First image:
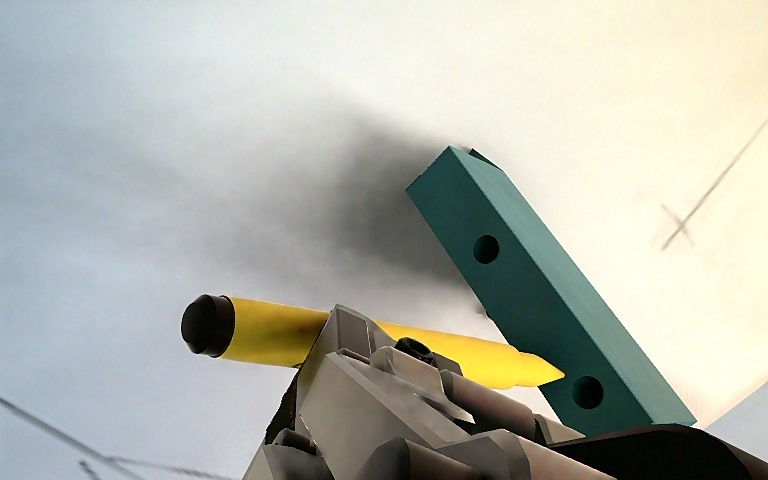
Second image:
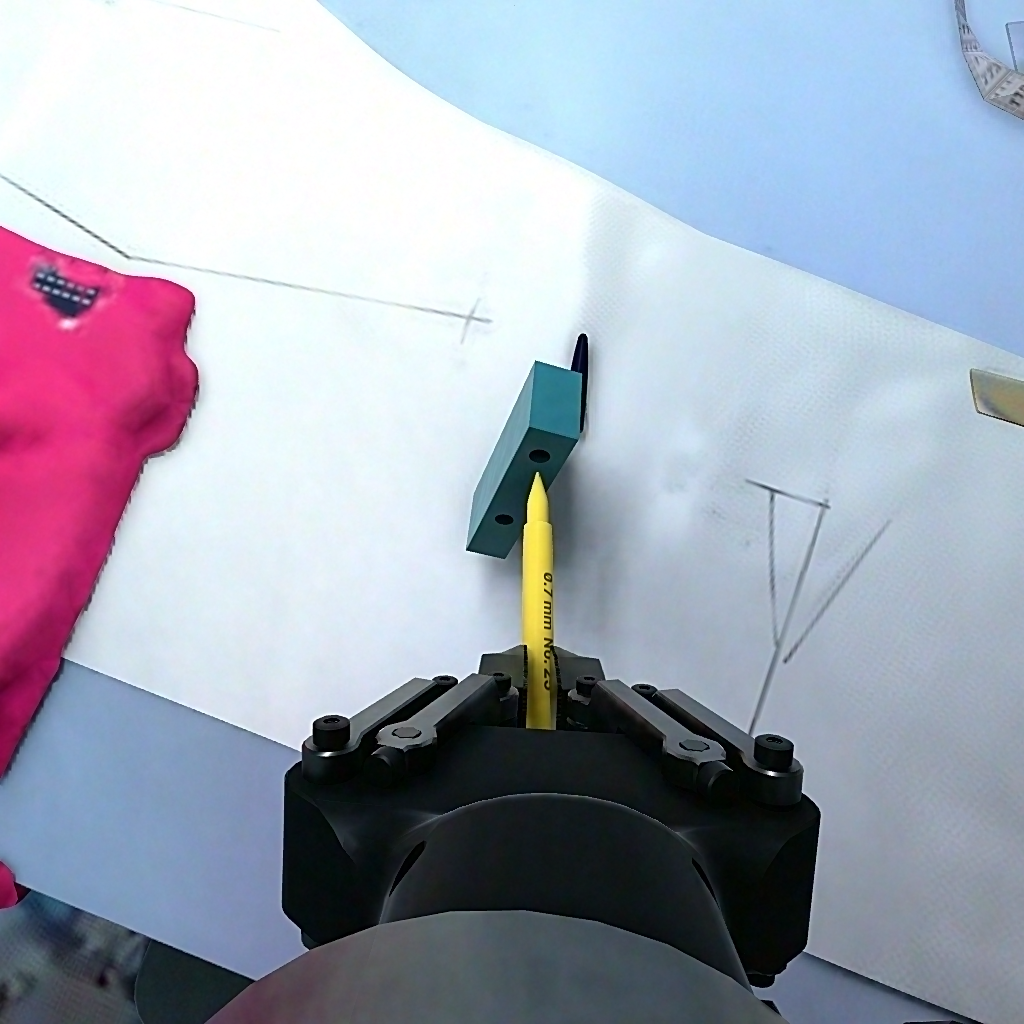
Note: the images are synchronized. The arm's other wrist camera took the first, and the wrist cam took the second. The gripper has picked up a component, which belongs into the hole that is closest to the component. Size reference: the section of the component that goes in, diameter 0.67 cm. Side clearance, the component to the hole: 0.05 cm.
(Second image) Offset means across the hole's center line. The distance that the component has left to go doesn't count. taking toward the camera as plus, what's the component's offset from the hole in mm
-6 mm
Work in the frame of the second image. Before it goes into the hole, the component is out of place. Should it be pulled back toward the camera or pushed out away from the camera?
Pulled back
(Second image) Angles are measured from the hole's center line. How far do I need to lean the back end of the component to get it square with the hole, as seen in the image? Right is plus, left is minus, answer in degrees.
-4°
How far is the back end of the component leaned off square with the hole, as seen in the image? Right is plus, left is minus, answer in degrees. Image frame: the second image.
4°
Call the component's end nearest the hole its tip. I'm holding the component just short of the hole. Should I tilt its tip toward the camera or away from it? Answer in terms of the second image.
Away from the camera.
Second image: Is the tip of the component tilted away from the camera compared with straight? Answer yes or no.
no
